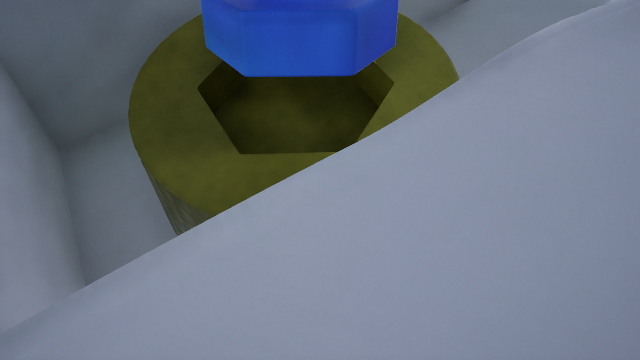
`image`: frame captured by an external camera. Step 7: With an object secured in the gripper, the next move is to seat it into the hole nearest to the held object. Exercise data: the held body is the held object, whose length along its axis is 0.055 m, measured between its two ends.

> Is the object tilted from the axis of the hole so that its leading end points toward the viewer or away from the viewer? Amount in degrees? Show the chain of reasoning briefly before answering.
If it were straight, the object would be seen about 51° from end-on
It's seen about 72° from end-on
Its top leans 72 - 51 = 21° away from the viewer, so its leading end points toward the viewer
Final answer: 21 degrees toward
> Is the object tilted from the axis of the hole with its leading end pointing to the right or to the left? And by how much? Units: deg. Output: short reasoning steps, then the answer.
Leading end at (300, 47)
10 mm back along its center line: (299, 7)
If it were straight, that would be at (299, 14)
The difference has a component of 1.5 px to the right
At about 4.08 px/mm, that's 1.5 / 4.08 = 0.4 mm
Its top leans asin(0.4 / 10) = 2° that way, so its leading end points to the left
Final answer: 2 degrees left
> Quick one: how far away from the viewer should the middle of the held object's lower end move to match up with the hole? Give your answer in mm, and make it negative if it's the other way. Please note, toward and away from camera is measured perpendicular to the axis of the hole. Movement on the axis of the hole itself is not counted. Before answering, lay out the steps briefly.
Leading end at (300, 47), hole at (295, 85)
Gap along the axis ≈ 12.0 mm
Pushed straight in, it lands at (302, 81)
Its miss has a component of 3.2 px away from the viewer
Scale that way ≈ 2.53 px/mm
Offset = 3.2 / 2.53 = 1.3 mm
Final answer: -1.3
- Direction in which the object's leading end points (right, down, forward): [0.01, 0.85, 0.53]
